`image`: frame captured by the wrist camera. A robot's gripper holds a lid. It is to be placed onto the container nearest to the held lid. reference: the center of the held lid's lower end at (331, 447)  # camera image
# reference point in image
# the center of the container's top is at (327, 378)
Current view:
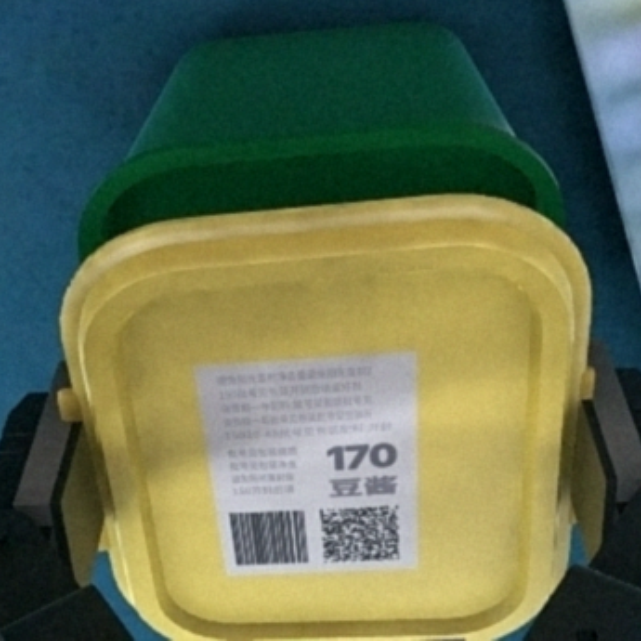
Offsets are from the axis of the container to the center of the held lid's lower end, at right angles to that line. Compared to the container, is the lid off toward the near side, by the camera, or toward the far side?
Toward the far side, 4.5 mm.
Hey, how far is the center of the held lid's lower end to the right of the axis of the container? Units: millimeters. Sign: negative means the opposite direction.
0.4
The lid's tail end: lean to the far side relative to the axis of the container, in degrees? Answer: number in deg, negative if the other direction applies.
1
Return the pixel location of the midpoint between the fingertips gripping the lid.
(333, 383)
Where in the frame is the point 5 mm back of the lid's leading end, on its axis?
(331, 471)
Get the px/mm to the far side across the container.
4.5
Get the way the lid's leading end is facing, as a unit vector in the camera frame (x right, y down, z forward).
[-0.03, -0.59, 0.80]
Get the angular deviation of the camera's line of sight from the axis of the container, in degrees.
44
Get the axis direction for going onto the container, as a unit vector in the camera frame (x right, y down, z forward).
[-0.02, -0.58, 0.81]
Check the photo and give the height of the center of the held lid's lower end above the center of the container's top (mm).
10.6
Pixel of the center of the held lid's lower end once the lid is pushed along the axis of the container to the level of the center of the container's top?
(330, 398)
